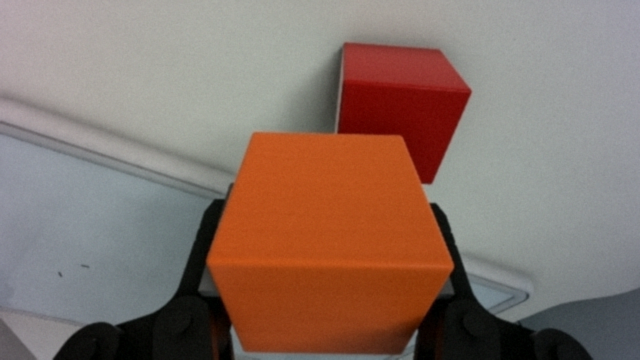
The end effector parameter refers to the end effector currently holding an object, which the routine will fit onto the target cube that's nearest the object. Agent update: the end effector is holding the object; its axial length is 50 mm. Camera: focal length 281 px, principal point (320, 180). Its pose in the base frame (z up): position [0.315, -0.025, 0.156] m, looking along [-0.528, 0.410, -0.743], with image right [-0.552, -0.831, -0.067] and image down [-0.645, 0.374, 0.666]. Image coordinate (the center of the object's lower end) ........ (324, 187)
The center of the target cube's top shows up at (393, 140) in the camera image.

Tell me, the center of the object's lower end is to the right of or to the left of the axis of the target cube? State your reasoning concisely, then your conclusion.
Leading end at (324, 187), target cube at (393, 140)
Gap along the axis ≈ 26.5 mm
Pushed straight on, it lands at (328, 148)
Its miss has a component of 66.0 px left
Scale that way ≈ 2.25 px/mm
Offset = 66.0 / 2.25 = 29.3 mm
Answer: left
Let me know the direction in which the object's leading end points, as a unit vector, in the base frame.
[0.01, 0.06, -1.00]
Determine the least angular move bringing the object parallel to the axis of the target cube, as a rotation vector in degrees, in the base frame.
[-4, 1, 0]
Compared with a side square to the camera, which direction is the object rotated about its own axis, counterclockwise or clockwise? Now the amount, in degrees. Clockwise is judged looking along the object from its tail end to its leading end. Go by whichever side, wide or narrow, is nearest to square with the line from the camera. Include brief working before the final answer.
Across its leading end, its midline runs from (260, 186) to (388, 189)
Square to the camera, that would run from (260, 188) to (389, 187)
So it's rolled about 2° clockwise
Answer: clockwise, 2°
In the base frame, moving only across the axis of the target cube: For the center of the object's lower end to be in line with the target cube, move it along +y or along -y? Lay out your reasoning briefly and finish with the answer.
Move right ≈ 29.4 mm, along [-0.42, -0.91, 0.00]
Move to the far side ≈ -1.3 mm, along [-0.91, 0.42, 0.00]
y: 29.4 × -0.91 + -1.3 × 0.42 = -27.3 mm
Answer: -y
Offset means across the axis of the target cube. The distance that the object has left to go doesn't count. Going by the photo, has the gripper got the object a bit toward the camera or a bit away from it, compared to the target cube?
A bit away from the camera, 1.3 mm.
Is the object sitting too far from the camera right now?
Yes
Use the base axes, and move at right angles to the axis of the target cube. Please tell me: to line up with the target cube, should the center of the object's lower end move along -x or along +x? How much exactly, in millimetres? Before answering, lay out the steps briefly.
Move right ≈ 29.4 mm, along [-0.42, -0.91, 0.00]
Move to the far side ≈ -1.3 mm, along [-0.91, 0.42, 0.00]
x: 29.4 × -0.42 + -1.3 × -0.91 = -11.2 mm
Answer: -x, 11.2 mm
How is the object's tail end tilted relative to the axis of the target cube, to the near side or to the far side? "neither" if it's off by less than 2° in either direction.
neither
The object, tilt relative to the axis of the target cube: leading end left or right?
left
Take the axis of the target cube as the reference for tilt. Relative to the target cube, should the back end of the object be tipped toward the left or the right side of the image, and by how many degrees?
Toward the left side, 4 degrees
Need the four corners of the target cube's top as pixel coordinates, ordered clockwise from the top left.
(343, 80), (474, 91), (432, 185), (332, 177)
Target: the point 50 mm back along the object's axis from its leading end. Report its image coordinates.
(326, 319)
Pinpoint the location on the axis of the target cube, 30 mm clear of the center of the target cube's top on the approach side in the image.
(404, 186)
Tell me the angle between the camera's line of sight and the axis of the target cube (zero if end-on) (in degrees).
35°
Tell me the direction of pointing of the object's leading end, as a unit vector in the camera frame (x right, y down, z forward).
[0.01, -0.65, 0.76]
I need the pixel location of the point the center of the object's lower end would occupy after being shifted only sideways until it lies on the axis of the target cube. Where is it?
(402, 180)
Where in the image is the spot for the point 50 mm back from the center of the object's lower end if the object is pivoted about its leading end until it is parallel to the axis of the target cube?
(314, 321)
